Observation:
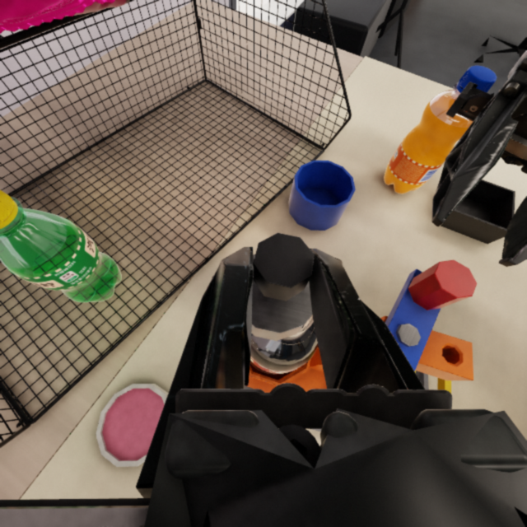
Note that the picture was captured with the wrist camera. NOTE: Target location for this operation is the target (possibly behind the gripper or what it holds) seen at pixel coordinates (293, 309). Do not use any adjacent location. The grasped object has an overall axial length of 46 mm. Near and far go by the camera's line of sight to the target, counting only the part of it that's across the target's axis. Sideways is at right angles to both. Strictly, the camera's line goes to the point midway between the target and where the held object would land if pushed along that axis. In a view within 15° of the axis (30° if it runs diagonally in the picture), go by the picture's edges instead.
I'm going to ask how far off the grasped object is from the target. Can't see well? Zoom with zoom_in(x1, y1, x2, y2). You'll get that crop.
zoom_in(180, 190, 350, 360)
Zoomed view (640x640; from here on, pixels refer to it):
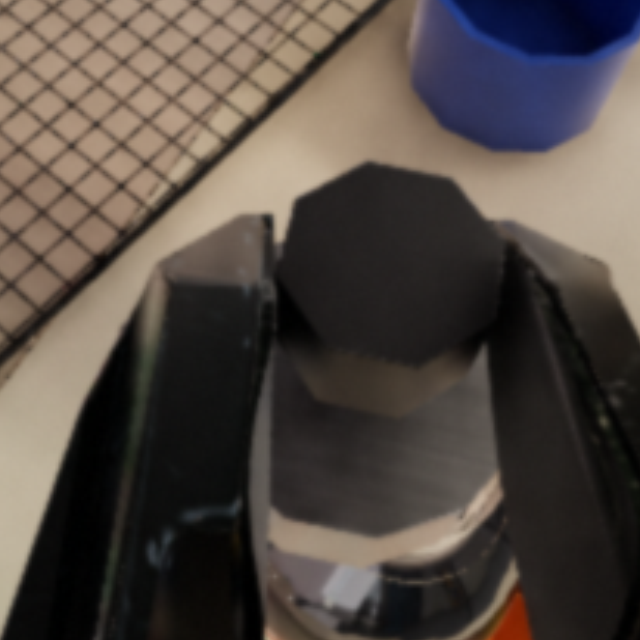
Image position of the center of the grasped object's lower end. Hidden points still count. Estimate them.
(350, 417)
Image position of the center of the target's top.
(426, 450)
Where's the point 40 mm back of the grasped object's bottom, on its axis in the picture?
(384, 286)
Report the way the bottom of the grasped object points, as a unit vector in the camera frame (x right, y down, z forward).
[-0.05, 0.44, 0.89]
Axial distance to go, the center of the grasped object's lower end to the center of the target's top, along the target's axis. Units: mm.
11.6 mm
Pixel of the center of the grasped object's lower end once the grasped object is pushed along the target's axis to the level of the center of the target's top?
(343, 440)
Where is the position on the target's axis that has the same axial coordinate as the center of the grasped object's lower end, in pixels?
(440, 428)
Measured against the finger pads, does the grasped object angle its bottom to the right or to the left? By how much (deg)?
left, 2°
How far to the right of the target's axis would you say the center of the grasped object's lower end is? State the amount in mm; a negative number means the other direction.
-11.4
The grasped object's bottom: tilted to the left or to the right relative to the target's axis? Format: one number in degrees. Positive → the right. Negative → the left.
1
